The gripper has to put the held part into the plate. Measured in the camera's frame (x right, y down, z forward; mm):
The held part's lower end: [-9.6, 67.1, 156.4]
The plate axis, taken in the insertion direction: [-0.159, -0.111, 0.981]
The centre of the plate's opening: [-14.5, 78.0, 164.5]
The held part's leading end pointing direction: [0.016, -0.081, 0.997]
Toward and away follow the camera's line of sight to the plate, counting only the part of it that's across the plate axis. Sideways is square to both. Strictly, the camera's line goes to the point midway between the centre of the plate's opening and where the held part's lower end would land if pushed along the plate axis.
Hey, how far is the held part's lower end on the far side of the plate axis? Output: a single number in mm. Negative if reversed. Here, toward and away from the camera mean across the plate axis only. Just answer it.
-11.1

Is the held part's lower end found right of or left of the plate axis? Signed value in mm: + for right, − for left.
5.3

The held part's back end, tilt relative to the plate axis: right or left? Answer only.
left

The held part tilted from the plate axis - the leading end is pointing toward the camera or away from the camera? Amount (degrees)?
away, 3°
